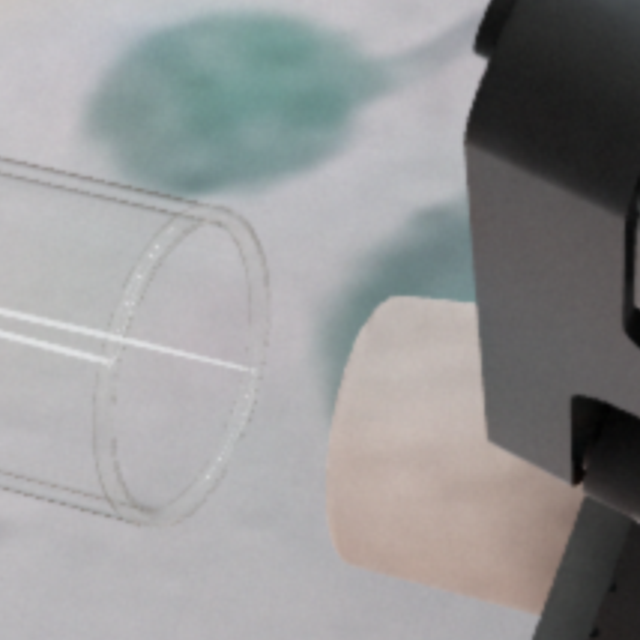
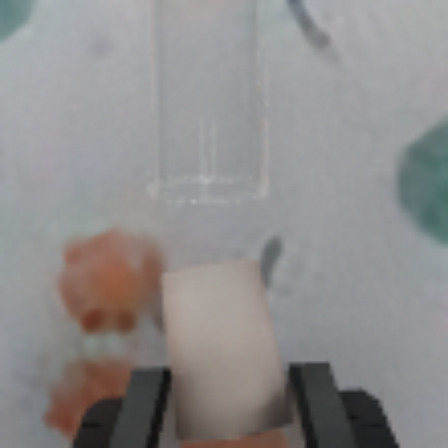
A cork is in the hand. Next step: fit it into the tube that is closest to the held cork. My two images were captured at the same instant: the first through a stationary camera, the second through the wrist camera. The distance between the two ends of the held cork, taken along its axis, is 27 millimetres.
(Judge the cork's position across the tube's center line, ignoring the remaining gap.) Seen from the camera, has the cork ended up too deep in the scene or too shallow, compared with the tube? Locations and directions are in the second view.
Too deep
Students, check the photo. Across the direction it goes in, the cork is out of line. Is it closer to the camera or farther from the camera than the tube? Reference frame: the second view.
Farther
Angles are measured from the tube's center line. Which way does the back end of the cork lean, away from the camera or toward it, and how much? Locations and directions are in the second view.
Away from the camera, 3 degrees.
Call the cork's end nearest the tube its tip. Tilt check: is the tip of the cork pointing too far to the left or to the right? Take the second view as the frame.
left
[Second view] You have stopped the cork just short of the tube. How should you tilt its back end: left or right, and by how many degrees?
Left, 8°
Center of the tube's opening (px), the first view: (191,369)
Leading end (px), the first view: (368,429)
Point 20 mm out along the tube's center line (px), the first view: (495,443)
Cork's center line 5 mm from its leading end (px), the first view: (450,444)
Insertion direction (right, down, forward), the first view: [-0.84, -0.20, 0.50]
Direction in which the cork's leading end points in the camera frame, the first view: [-0.91, -0.16, 0.38]
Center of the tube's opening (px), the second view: (208,193)
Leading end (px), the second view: (209,266)
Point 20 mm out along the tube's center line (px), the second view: (210,317)
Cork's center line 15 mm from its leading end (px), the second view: (223,358)
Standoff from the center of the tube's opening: 12 mm
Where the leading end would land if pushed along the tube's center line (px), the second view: (208,194)
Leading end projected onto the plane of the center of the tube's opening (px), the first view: (193,386)
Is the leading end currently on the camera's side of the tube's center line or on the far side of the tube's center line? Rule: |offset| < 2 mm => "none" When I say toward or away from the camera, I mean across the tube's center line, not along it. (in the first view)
none
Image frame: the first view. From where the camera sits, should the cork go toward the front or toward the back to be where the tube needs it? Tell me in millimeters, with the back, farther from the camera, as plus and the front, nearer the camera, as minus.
-1 mm
